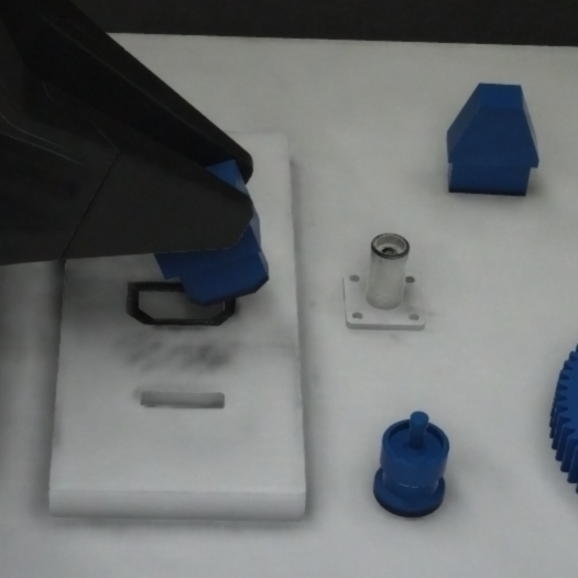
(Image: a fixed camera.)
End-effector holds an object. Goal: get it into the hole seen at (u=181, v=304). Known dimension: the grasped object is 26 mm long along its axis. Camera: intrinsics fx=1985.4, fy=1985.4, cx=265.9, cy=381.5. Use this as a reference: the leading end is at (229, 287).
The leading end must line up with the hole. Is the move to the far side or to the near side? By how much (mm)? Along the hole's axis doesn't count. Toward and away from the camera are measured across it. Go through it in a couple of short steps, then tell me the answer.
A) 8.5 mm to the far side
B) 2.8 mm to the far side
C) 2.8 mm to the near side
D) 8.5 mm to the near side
Leading end at (229, 287), hole at (181, 304)
Gap along the axis ≈ 7.9 mm
Pushed straight in, it lands at (228, 315)
Its miss has a component of 8.9 px to the near side
Scale that way ≈ 3.16 px/mm
Offset = 8.9 / 3.16 = 2.8 mm
Answer: B

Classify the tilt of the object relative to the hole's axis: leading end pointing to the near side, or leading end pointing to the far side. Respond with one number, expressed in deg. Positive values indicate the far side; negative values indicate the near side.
-5

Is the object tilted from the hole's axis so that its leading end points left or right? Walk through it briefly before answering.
Leading end at (229, 287)
10 mm back along its center line: (213, 251)
If it were straight, that would be at (231, 251)
The difference has a component of 17.8 px left
At about 4.83 px/mm, that's 17.8 / 4.83 = 3.7 mm
Its rear end leans asin(3.7 / 10) = 22° that way, so its leading end points right
Answer: right

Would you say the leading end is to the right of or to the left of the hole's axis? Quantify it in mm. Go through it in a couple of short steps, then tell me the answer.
Leading end at (229, 287), hole at (181, 304)
Gap along the axis ≈ 7.9 mm
Pushed straight in, it lands at (228, 315)
Its miss has a component of 47.2 px right
Scale that way ≈ 4.68 px/mm
Offset = 47.2 / 4.68 = 10.1 mm
Answer: 10.1 mm right
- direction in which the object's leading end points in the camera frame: [0.32, 0.73, 0.60]
